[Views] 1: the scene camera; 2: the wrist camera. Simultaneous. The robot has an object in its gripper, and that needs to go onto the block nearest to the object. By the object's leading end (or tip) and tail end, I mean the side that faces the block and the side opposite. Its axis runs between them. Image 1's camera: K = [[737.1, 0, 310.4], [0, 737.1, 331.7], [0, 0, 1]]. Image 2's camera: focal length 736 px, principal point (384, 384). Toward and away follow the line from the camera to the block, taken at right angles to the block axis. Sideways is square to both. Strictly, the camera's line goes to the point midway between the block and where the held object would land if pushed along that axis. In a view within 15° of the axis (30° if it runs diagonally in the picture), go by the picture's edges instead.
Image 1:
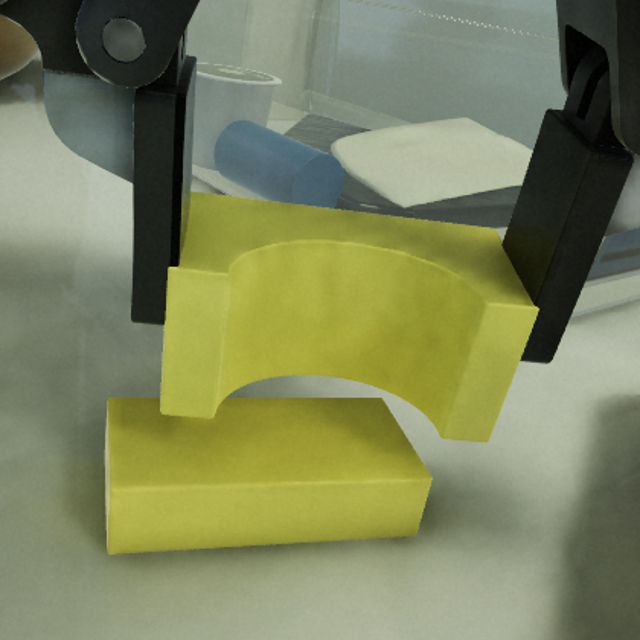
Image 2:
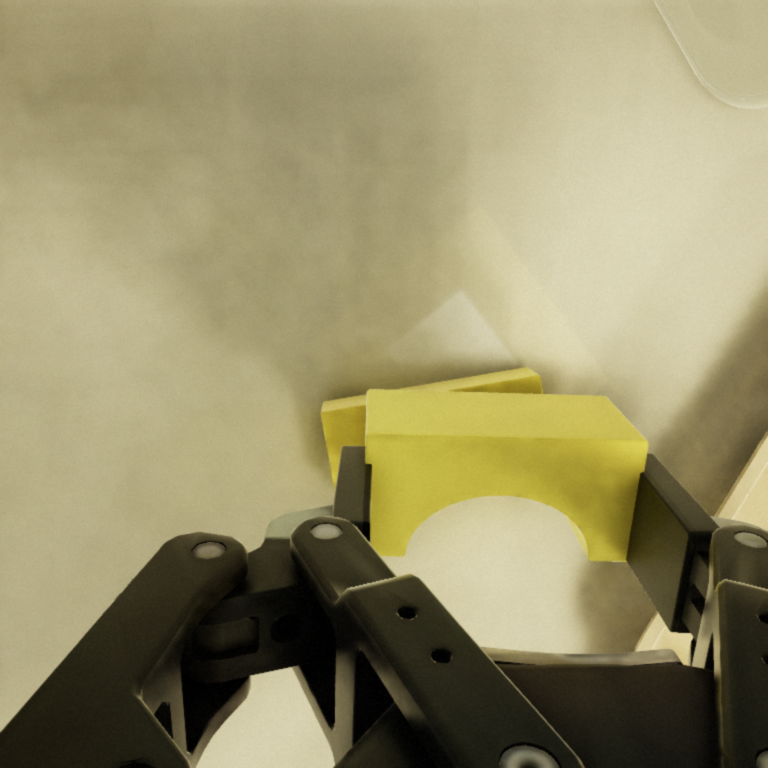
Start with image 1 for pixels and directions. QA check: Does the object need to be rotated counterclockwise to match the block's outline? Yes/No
Yes
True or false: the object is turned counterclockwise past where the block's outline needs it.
False
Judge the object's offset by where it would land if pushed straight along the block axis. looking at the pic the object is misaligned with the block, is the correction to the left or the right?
to the left
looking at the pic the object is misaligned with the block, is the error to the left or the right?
to the right
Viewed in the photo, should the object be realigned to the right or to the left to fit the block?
Left
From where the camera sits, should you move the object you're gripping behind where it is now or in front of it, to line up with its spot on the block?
In front
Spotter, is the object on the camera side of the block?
No
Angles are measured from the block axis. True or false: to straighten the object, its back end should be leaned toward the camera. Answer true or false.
false
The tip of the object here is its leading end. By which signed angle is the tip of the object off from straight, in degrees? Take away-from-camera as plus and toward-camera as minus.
+8°
